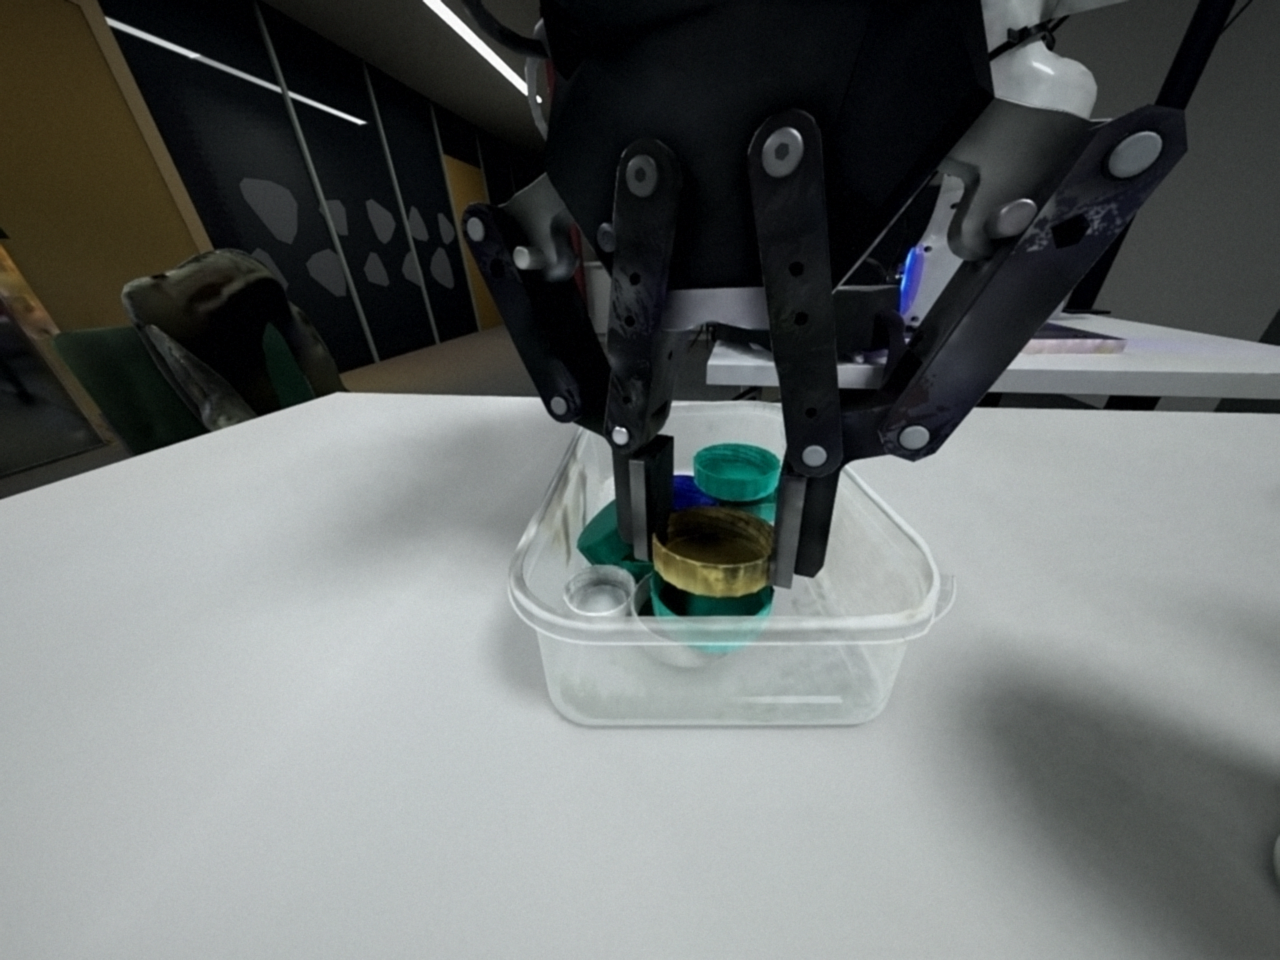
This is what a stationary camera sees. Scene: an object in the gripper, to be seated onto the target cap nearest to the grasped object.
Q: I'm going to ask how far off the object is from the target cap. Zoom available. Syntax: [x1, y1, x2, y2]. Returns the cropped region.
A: [600, 470, 840, 710]
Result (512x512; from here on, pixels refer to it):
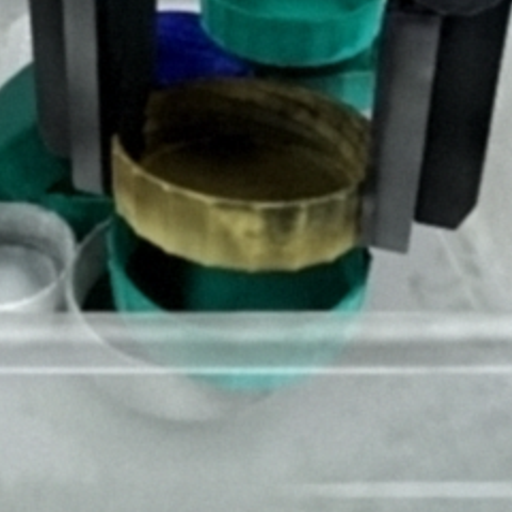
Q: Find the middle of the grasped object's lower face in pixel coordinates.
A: [240, 196]
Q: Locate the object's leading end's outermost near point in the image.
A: [236, 276]
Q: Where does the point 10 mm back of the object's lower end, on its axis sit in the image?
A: [244, 138]
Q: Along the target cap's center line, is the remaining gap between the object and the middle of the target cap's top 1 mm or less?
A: No
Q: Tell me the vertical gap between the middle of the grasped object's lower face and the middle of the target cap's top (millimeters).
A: 8.3
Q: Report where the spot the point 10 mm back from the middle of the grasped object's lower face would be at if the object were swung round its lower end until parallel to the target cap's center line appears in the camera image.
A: [242, 142]
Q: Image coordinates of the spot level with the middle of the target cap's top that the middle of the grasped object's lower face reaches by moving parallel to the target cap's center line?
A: [238, 237]
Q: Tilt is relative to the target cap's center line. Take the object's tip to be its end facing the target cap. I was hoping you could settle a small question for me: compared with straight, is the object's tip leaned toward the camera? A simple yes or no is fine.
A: Yes
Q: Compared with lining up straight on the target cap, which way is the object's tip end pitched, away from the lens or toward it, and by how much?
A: Toward the lens, 7°
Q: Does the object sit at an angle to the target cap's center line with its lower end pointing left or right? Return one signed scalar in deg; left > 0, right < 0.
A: 1
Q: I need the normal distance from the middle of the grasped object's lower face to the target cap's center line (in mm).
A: 0.1
